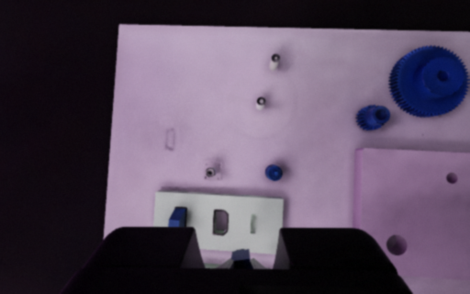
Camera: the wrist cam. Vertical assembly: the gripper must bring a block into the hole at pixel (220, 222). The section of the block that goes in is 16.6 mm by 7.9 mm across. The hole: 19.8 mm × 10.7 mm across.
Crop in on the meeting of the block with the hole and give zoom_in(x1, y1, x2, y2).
zoom_in(190, 190, 290, 290)
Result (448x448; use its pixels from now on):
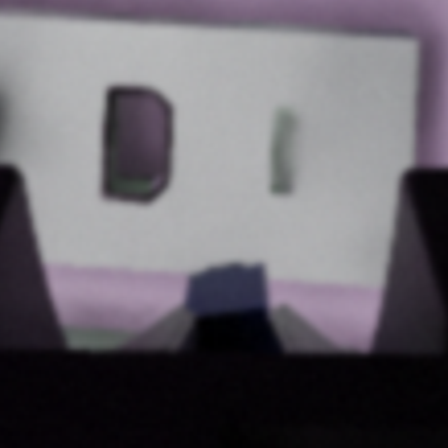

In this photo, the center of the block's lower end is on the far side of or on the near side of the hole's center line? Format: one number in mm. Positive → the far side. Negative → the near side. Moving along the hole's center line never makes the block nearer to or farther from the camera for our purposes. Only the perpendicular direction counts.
13.8

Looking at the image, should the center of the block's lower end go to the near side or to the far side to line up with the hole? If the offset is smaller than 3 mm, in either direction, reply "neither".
Near side

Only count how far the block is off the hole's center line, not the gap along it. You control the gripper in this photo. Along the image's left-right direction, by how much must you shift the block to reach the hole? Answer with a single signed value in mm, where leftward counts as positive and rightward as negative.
+23.0 mm

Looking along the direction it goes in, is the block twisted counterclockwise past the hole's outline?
Yes.

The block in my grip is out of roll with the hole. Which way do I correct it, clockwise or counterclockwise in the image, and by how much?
Clockwise, by 11°.

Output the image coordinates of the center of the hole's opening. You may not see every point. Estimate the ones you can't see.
(137, 144)

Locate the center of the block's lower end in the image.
(237, 316)

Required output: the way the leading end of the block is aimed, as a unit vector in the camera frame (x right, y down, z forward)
[0.04, 0.11, 0.99]

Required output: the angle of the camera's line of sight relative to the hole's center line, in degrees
18 degrees

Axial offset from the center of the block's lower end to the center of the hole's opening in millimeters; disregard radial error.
Can't tell exactly at this size: about 24 to 46 mm. A closer look would help.

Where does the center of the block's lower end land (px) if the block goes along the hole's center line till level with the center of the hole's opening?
(238, 235)

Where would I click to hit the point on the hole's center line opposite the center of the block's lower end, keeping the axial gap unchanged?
(114, 205)
